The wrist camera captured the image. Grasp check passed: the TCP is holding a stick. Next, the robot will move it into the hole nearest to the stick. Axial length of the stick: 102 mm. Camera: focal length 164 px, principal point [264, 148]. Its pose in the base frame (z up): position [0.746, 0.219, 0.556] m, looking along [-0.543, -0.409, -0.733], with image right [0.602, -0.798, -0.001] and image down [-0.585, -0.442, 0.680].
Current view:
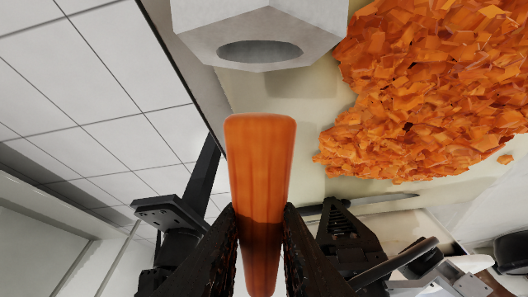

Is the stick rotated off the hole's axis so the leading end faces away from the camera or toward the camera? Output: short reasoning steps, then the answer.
If it were straight, the stick would be seen about 90° from end-on
It's seen about 98° from end-on
Its rear end leans 98 - 90 = 8° away from the camera, so its leading end points toward the camera
So: toward
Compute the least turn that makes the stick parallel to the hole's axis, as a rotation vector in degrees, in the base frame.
[-5, 7, 1]
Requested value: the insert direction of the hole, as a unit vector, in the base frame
[0.68, 0.53, -0.52]
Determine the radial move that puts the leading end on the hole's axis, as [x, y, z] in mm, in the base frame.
[0.3, -0.7, -0.3]
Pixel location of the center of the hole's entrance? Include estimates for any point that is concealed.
[260, 53]
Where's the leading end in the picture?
[259, 113]
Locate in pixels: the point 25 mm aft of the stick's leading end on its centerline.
[259, 173]
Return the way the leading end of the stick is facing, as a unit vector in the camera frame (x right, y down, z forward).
[0.00, -0.94, -0.34]
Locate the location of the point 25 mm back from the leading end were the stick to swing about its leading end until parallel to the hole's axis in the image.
[260, 177]
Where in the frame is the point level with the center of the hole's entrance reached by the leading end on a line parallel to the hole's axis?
[258, 53]
